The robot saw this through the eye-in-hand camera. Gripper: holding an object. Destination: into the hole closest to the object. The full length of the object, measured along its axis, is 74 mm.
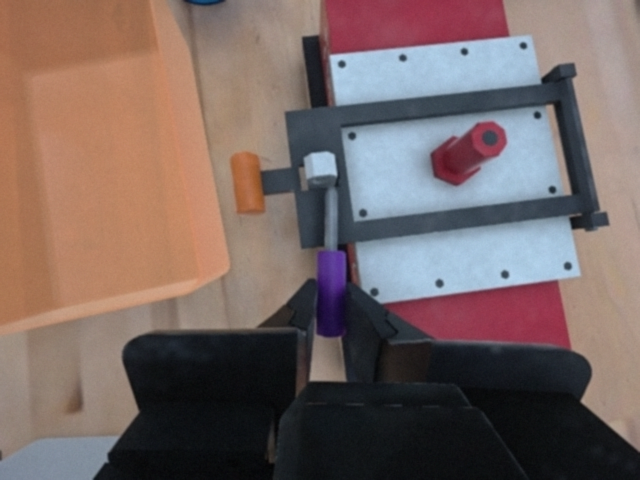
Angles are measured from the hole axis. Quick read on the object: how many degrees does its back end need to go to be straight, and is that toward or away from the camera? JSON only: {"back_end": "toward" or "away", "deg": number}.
{"back_end": "away", "deg": 5}

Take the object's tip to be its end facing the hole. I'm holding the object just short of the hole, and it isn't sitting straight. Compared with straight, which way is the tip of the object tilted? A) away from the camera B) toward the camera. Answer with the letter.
A

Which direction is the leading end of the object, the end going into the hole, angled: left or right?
right

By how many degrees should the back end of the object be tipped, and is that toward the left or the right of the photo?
8°, toward the right.

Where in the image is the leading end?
(331, 187)

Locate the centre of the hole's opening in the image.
(321, 180)

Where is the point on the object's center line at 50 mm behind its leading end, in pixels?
(330, 283)

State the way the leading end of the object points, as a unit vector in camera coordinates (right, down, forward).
[0.01, -0.99, 0.13]

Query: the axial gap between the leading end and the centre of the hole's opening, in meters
0.0047 m

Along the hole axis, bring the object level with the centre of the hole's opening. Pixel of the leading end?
(330, 178)
